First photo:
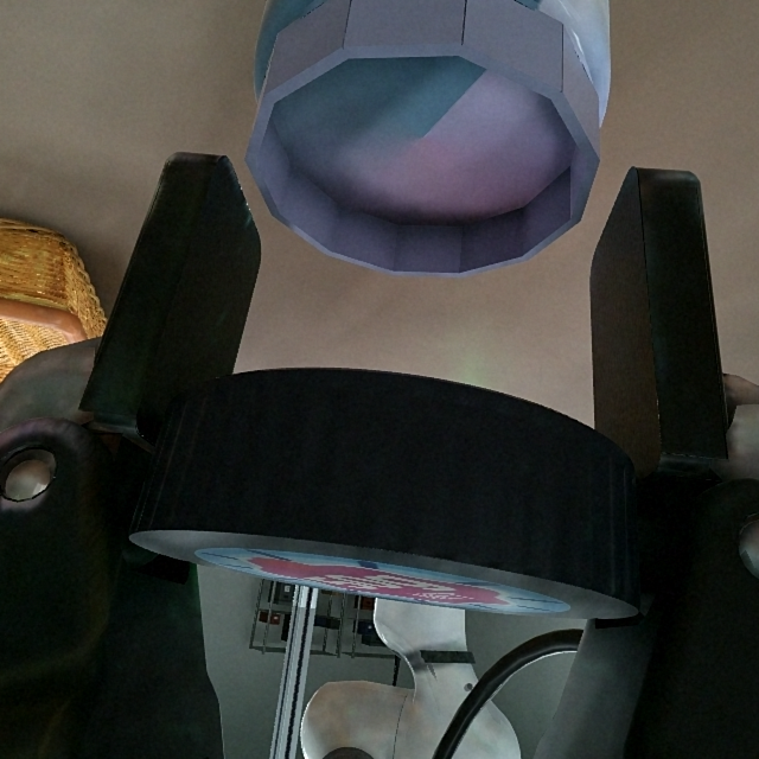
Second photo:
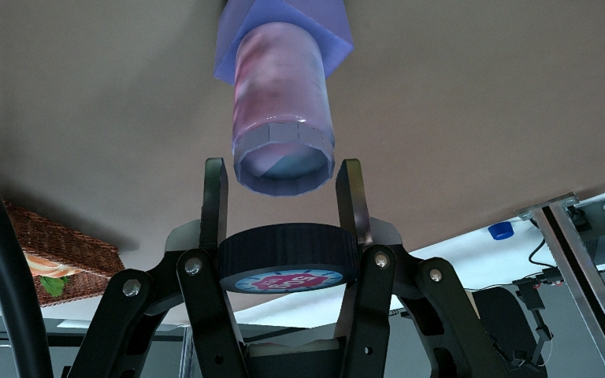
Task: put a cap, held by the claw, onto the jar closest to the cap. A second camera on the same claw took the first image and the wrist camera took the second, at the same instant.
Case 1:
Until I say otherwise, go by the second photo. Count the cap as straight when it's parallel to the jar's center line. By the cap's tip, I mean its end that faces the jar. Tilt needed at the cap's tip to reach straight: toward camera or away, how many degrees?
Away, 4°
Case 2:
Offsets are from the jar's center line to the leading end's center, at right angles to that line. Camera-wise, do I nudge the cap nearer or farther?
farther
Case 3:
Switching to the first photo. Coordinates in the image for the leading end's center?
(393, 463)
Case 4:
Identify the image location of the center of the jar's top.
(417, 191)
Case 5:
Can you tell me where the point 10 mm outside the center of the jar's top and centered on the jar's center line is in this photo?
(410, 255)
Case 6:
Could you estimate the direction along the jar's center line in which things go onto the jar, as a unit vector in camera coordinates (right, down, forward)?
[0.11, -0.94, 0.34]
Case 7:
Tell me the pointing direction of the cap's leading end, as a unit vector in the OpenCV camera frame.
[0.14, -0.90, 0.40]
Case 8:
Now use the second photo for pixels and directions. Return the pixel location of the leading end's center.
(287, 246)
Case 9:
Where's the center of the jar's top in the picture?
(284, 172)
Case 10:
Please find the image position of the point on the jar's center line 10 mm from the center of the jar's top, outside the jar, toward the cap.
(285, 191)
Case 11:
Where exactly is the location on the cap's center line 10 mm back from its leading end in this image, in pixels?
(289, 272)
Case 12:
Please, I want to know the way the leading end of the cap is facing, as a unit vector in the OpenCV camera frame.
[-0.08, -0.89, 0.45]
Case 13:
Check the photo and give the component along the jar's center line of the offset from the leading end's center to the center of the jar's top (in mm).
36.3
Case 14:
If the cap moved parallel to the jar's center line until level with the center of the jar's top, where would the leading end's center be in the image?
(283, 169)
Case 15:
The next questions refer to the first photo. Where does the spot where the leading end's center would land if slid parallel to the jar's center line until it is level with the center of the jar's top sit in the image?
(421, 204)
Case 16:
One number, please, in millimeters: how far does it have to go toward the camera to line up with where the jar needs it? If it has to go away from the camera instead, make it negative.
+2.8 mm
